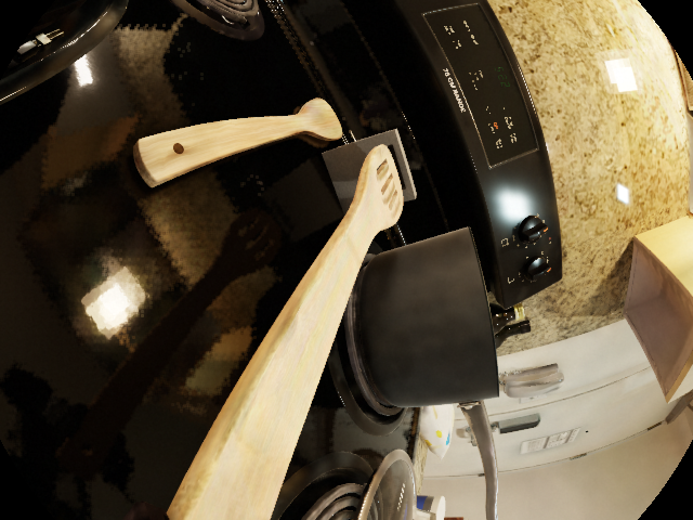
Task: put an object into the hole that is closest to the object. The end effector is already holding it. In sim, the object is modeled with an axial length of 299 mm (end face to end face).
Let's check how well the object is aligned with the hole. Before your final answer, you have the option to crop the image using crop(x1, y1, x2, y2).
crop(320, 110, 470, 260)
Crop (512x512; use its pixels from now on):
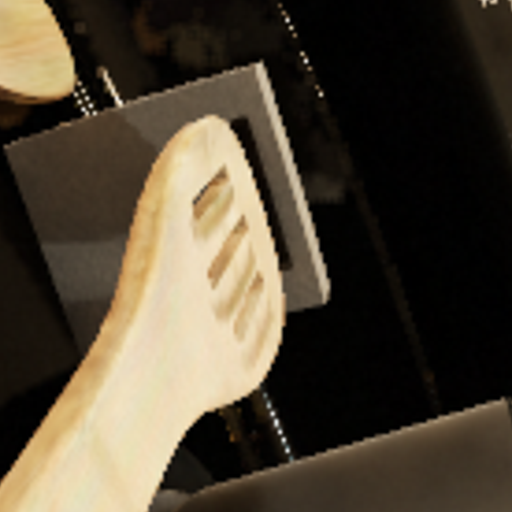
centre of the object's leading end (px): [250, 201]
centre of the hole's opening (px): [255, 197]
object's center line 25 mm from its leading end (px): [237, 227]
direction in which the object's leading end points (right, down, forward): [0.28, -0.55, 0.78]
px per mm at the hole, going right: 3.5
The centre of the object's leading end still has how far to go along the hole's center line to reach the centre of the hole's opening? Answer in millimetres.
Unclear when looking along the axis: about 7 to 35 mm. A look from the side would settle it.
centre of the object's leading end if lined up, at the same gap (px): [246, 210]
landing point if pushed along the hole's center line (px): [259, 189]
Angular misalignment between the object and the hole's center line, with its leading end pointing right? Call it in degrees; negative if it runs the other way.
0
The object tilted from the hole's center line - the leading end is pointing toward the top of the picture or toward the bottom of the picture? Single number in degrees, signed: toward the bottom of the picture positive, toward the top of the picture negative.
-4
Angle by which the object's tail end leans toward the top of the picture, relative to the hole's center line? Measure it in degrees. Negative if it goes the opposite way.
-4
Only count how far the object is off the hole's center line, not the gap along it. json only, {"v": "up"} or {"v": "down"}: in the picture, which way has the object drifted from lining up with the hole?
{"v": "up"}
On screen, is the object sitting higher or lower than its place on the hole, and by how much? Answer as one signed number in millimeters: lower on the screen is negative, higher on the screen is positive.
+2 mm
